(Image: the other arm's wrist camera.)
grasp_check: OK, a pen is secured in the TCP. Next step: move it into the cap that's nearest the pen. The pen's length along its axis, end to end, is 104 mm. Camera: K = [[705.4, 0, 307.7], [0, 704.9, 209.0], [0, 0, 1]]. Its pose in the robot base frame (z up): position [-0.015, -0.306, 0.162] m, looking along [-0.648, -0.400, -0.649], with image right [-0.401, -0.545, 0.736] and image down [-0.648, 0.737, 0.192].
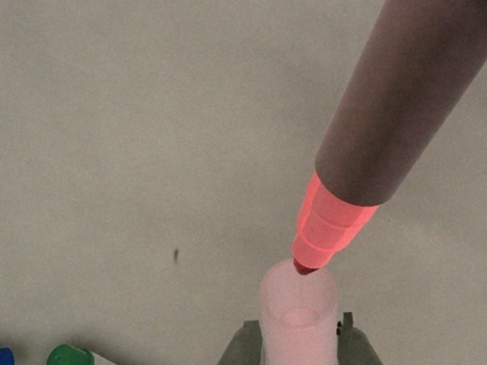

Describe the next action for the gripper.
Tilt the pen's tail end 17.3 degrees left and 4.8 degrees to the near side, pivoting on its leading end. Shift the pen 2.1 mm to the near side. Then slide it straight in.
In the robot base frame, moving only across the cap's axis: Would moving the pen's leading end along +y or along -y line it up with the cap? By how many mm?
+y, 2.1 mm
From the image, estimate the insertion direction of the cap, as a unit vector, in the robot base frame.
[-0.89, 0.00, -0.46]
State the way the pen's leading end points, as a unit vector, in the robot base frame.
[-0.75, 0.24, -0.61]
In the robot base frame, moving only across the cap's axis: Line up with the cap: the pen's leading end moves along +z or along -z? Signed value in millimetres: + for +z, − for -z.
0.5
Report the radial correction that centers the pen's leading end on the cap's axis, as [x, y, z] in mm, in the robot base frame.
[-0.3, 2.1, 0.5]
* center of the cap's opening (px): (298, 292)
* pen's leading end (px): (301, 271)
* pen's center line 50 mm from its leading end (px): (438, 31)
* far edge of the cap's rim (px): (296, 261)
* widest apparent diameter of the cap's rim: 68 px
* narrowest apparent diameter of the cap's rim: 63 px
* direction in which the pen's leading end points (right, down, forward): [-0.28, 0.55, 0.79]
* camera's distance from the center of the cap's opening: 11.3 cm
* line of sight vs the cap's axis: 22.3 degrees
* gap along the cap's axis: 3.8 mm
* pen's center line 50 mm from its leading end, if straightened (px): (290, 53)
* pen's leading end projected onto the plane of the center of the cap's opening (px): (302, 280)
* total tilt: 18.0 degrees
